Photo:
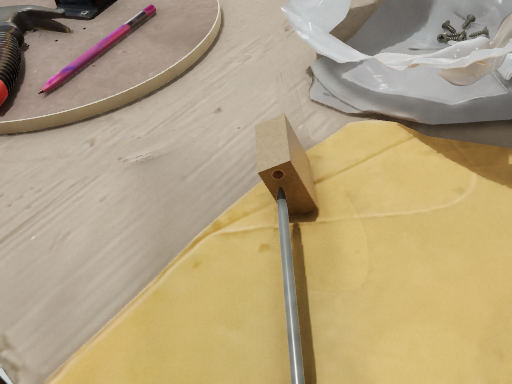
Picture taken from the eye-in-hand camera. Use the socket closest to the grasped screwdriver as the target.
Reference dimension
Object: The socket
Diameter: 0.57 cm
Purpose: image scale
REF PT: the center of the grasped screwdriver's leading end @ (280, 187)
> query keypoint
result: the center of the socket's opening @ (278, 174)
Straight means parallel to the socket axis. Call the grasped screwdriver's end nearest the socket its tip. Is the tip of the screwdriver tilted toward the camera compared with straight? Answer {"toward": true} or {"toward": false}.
{"toward": true}
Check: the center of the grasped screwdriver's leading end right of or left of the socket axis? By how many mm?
right, 0.6 mm
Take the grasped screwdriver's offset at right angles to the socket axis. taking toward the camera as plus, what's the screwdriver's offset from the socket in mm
-7.2 mm
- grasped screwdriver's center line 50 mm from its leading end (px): (287, 270)
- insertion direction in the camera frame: [-0.03, -0.69, 0.73]
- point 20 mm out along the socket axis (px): (280, 203)
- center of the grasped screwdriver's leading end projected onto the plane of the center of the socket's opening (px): (280, 185)
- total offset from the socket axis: 7.3 mm
